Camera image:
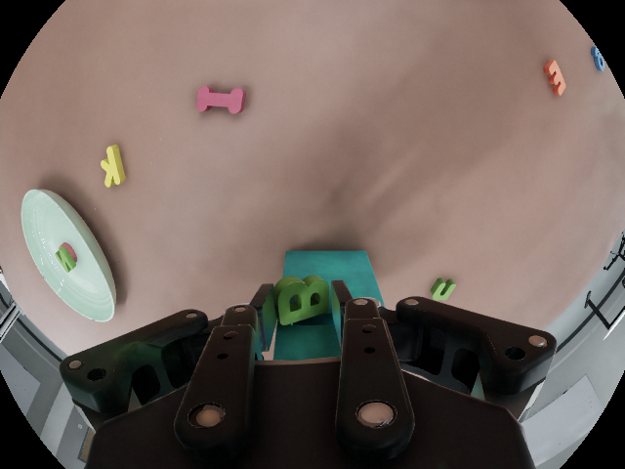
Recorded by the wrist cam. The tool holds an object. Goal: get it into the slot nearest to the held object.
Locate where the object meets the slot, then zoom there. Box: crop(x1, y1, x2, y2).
crop(220, 210, 360, 350)
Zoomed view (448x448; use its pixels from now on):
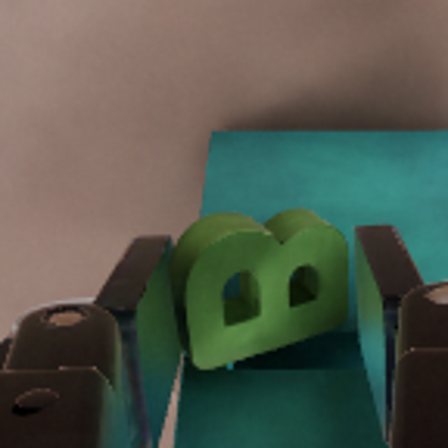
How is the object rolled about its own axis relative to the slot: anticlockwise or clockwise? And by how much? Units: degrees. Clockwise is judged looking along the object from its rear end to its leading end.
28° anticlockwise
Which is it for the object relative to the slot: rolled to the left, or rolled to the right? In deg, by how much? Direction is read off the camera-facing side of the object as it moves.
28° right
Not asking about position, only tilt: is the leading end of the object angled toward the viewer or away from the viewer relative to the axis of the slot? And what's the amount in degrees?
15° toward
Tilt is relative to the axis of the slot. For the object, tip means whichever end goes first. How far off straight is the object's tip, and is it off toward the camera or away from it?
15°, toward the camera
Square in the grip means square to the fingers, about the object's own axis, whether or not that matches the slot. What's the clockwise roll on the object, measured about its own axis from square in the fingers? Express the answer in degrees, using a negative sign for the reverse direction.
-27
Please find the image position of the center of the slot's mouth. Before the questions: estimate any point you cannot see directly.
(316, 349)
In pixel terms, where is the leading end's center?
(264, 338)
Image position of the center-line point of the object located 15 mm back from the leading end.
(261, 266)
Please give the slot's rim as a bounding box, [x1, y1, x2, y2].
[227, 329, 405, 368]
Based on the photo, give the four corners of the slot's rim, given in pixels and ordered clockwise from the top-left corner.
(229, 331), (400, 329), (405, 366), (227, 368)
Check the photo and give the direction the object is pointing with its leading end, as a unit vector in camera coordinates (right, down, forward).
[0.01, 0.96, 0.27]
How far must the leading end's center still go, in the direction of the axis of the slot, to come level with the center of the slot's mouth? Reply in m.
0.004 m
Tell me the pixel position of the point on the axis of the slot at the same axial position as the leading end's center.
(316, 337)
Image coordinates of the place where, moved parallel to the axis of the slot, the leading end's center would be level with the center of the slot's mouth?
(264, 350)
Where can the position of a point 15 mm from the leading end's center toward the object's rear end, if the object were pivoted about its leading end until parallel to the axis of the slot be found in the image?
(263, 280)
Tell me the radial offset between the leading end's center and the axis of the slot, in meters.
0.009
